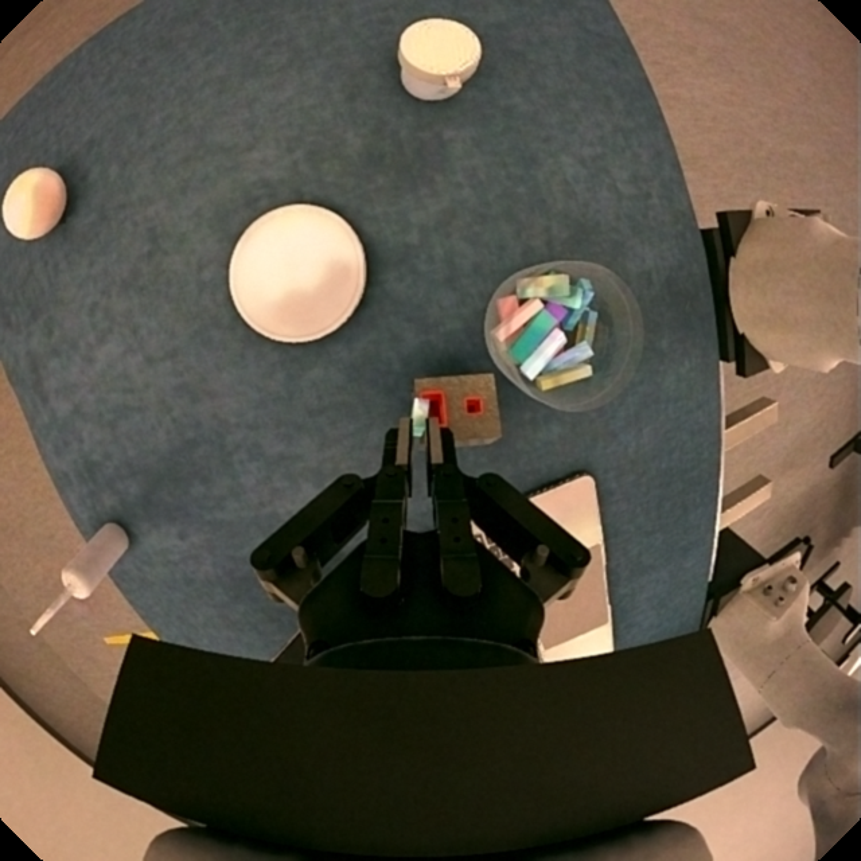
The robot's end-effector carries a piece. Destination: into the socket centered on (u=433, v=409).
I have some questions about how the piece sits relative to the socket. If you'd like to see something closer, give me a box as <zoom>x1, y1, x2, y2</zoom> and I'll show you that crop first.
<zoom>330, 360, 470, 500</zoom>
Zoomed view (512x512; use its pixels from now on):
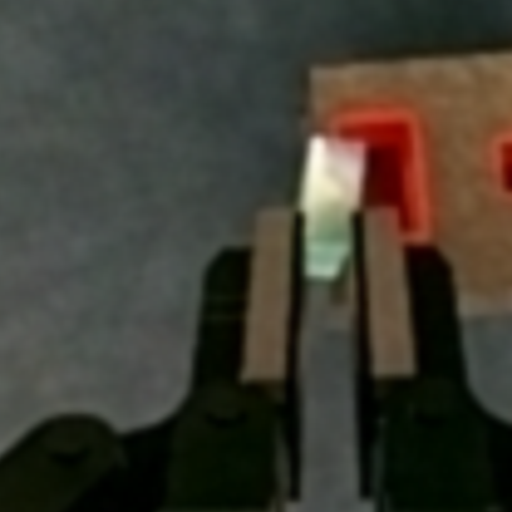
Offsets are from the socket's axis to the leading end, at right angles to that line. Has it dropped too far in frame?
Yes
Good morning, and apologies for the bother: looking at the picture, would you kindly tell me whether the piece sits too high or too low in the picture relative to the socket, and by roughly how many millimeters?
Too low, by 10.1 mm
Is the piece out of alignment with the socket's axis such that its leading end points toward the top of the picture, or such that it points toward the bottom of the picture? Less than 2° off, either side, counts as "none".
none
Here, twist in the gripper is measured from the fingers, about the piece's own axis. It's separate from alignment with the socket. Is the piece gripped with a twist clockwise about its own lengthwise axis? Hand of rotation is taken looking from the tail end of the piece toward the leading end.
yes
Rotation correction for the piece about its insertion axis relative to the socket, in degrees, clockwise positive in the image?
-12
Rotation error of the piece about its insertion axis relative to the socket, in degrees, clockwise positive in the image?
+12
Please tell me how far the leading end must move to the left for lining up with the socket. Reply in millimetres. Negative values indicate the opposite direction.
-10.8
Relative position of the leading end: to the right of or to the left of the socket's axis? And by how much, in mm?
10.8 mm left
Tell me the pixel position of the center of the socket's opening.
(379, 178)
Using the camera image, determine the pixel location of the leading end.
(317, 232)
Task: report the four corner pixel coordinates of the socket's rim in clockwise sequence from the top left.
(338, 126), (409, 120), (421, 231), (349, 237)
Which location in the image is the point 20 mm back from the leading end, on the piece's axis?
(324, 214)
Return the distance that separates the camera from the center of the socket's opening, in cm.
25.2 cm
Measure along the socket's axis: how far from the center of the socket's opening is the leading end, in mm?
Hard to tell when looking along the axis: about 0 to 23 mm. A look from the side would help.
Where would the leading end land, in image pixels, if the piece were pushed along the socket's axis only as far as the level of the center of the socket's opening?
(316, 235)
